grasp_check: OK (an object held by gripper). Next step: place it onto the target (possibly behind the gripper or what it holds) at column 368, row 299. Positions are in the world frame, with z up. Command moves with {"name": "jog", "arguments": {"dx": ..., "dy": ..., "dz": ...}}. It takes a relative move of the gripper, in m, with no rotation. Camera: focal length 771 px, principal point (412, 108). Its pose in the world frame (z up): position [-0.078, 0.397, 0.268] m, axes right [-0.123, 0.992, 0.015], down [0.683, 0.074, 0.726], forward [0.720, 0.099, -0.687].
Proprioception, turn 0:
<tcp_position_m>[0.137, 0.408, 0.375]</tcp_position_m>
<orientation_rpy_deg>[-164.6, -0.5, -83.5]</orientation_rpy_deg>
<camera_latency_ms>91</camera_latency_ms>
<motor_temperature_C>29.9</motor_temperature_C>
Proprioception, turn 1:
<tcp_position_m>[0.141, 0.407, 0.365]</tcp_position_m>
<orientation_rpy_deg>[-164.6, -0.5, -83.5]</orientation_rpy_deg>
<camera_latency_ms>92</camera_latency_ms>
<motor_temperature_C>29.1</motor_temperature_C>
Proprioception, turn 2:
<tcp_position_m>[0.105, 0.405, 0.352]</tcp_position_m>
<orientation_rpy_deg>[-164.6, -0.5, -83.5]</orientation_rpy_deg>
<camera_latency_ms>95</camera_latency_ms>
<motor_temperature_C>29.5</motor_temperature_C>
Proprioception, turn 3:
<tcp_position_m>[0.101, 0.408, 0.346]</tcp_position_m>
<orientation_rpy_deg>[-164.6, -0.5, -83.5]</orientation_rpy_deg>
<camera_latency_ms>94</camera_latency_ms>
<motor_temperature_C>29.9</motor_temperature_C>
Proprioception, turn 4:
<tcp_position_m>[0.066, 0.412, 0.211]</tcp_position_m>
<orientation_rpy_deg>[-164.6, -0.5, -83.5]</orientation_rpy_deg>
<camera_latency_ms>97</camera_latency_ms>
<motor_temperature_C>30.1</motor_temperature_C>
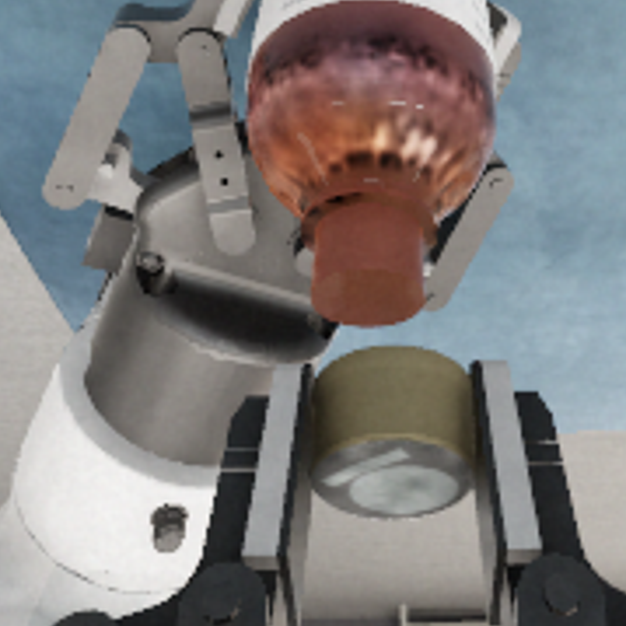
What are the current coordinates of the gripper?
[0.066, 0.412, 0.211]
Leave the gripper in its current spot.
{"name": "jog", "arguments": {"dx": 0.000, "dy": 0.000, "dz": 0.000}}
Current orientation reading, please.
[-164.6, -0.5, -83.5]
